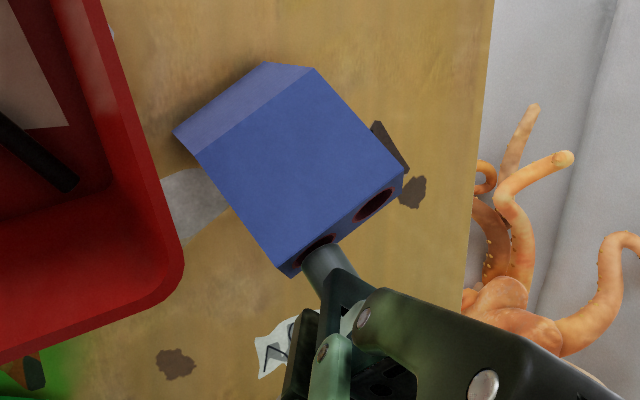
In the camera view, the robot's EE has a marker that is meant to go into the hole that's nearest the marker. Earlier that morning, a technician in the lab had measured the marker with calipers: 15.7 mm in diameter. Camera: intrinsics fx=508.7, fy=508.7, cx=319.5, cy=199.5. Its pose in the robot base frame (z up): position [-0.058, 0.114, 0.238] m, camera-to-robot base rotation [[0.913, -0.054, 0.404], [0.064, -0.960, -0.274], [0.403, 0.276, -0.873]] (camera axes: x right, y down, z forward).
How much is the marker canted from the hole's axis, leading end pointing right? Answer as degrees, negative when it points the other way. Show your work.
Leading end at (318, 254)
10 mm back along its center line: (333, 277)
If it were straight, that would be at (335, 276)
The difference has a component of 2.4 px left
At about 2.88 px/mm, that's 2.4 / 2.88 = 0.8 mm
Its rear end leans asin(0.8 / 10) = 5° that way, so its leading end points right
Final answer: +5
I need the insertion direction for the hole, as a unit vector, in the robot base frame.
[-0.38, 0.59, -0.71]
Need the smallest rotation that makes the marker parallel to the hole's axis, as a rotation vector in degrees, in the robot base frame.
[2, 6, 4]
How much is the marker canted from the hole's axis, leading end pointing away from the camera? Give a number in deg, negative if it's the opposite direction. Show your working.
If it were straight, the marker would be seen about 77° from end-on
It's seen about 72° from end-on
Its rear end leans 77 - 72 = 5° closer to the camera, so its leading end points farther from the camera
Final answer: +5
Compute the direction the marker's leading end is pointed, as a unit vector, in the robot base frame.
[-0.27, 0.59, -0.76]
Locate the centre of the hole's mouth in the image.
(314, 250)
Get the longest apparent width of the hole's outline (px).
49
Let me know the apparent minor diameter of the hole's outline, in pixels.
11
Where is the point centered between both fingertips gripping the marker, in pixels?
(341, 307)
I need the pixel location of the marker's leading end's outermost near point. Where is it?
(314, 248)
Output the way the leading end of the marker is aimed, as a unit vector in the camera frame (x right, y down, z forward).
[-0.52, -0.76, 0.39]
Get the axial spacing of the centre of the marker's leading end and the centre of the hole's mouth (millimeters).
1.8
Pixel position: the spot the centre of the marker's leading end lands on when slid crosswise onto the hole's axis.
(317, 254)
